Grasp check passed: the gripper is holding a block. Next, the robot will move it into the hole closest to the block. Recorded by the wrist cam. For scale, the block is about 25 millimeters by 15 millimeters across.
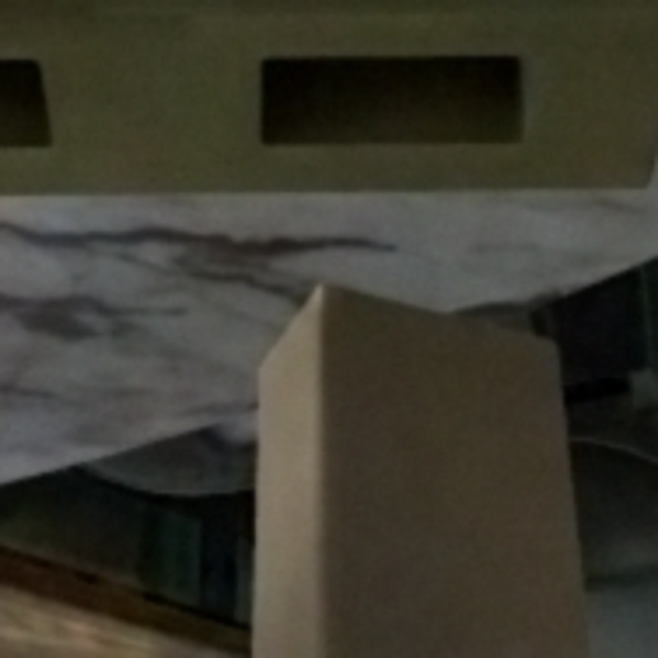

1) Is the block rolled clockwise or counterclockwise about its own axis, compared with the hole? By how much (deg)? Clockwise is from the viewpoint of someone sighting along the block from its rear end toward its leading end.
23 degrees clockwise
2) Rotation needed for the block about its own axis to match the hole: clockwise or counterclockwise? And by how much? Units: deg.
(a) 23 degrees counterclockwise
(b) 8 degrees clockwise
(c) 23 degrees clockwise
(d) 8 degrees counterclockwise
a
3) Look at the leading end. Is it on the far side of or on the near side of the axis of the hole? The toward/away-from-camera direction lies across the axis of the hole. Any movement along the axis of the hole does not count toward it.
far side
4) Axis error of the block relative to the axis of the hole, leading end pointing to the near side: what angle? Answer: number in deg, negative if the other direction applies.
-10
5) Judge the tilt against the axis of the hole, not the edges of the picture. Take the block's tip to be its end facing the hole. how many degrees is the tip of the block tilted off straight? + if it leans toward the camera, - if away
-10°
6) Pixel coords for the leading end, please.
[408, 350]
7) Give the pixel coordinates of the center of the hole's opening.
[398, 102]
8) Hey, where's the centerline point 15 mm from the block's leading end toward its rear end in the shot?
[414, 500]
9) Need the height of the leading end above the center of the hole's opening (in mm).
18
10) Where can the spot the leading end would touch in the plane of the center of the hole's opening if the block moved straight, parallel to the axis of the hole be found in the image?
[400, 175]
